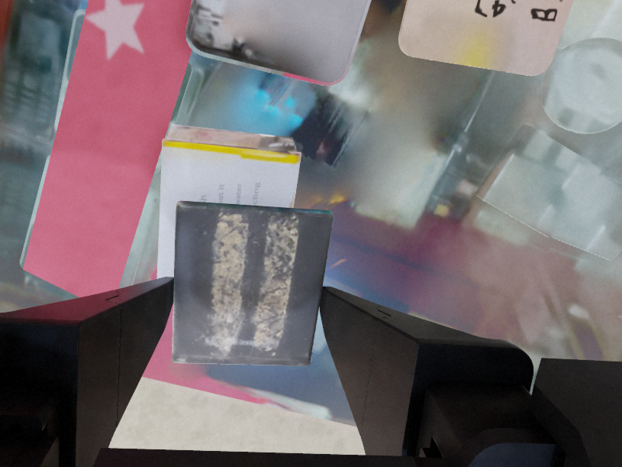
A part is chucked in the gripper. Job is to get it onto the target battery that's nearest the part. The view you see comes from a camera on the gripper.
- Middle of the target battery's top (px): [224, 231]
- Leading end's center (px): [248, 286]
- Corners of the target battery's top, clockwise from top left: [159, 139], [302, 153], [279, 308], [155, 301]
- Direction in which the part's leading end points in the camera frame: [-0.07, -0.29, 0.95]
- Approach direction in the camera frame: [-0.06, -0.31, 0.95]
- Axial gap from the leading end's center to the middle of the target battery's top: 23 mm
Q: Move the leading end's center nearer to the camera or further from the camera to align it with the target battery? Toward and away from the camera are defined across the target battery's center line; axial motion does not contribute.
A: Nearer
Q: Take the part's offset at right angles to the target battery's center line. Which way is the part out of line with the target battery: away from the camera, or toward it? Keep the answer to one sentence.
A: It is out of line away from the camera.
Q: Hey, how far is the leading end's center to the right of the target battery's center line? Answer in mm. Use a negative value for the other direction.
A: 12
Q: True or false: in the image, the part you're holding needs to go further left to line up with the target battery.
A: True
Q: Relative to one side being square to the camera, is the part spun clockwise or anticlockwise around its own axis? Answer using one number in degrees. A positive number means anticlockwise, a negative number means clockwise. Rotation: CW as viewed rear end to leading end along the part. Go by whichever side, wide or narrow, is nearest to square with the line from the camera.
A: -4
